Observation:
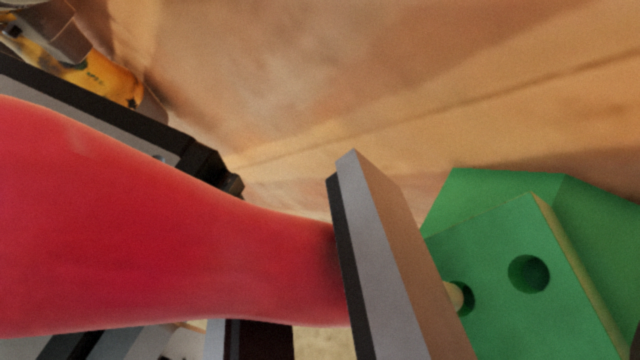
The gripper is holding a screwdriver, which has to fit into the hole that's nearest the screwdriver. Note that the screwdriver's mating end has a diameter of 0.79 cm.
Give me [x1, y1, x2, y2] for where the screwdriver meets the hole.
[370, 260, 470, 360]
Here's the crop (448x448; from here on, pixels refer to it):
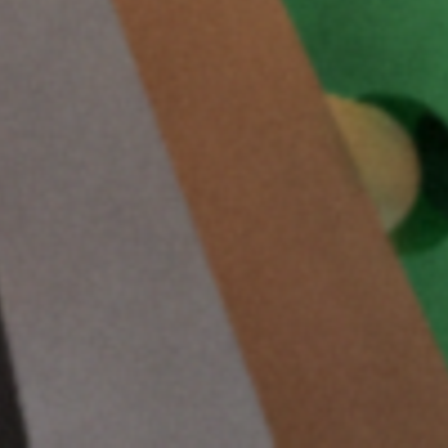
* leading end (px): (357, 170)
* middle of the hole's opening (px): (389, 174)
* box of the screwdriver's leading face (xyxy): [295, 103, 421, 238]
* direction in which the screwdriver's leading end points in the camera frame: [0.64, 0.28, 0.72]

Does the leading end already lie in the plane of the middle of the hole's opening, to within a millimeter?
yes
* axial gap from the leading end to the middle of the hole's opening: 0.7 mm
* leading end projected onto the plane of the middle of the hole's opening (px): (361, 169)

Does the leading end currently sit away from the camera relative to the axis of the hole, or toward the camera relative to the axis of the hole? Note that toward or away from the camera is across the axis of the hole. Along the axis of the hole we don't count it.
away
